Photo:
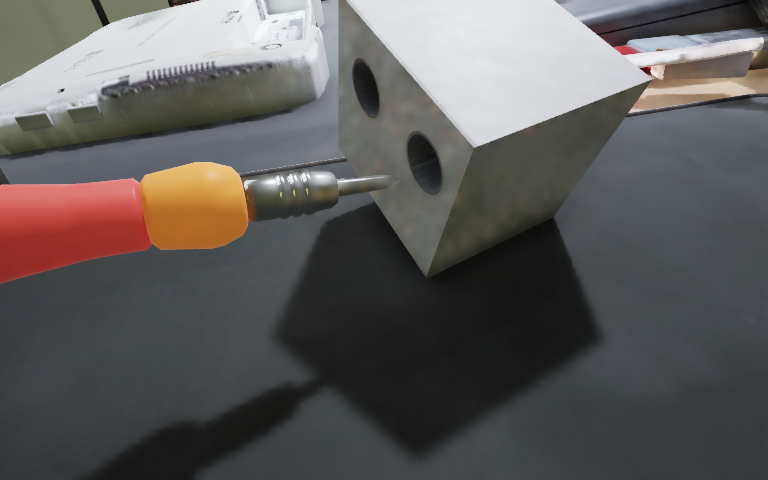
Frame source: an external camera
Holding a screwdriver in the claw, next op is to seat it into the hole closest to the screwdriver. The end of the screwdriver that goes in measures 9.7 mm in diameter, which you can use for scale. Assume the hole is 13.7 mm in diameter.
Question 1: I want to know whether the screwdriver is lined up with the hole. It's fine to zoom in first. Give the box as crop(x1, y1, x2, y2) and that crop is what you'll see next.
crop(260, 70, 510, 320)
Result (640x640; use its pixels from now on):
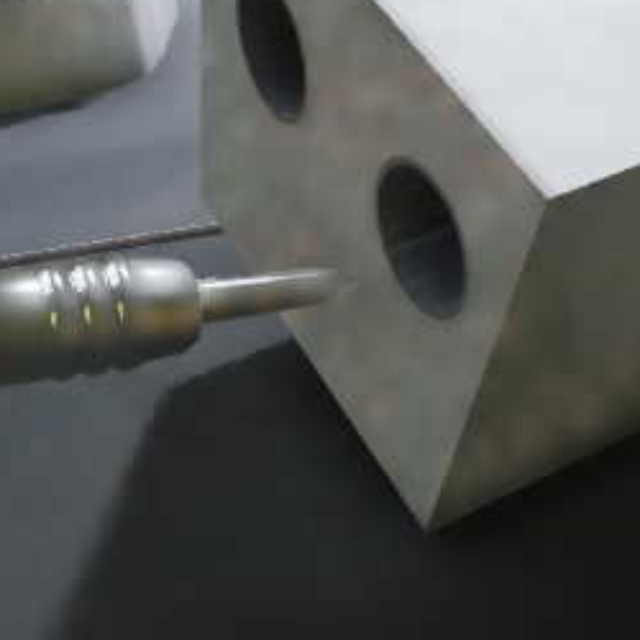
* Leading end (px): (355, 281)
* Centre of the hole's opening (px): (419, 240)
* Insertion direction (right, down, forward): [0.87, -0.38, 0.33]
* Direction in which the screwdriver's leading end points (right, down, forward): [0.90, -0.17, 0.39]
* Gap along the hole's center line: 6 mm
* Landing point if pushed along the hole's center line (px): (410, 260)
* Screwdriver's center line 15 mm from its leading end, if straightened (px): (206, 339)

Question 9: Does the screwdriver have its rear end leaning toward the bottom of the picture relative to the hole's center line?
No

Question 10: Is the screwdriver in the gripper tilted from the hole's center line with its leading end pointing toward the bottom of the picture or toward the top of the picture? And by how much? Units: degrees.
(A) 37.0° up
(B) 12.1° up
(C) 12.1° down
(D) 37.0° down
C

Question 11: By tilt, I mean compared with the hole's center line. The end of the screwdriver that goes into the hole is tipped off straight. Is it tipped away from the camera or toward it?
away

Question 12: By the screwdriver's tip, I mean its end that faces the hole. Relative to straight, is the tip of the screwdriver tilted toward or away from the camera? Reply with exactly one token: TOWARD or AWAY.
AWAY

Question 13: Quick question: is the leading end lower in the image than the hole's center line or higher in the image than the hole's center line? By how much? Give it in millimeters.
1 mm lower

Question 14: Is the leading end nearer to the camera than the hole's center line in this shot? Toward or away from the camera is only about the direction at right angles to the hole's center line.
No

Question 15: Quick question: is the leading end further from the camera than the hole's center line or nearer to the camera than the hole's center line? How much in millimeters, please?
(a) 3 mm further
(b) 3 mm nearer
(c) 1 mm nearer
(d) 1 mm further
a
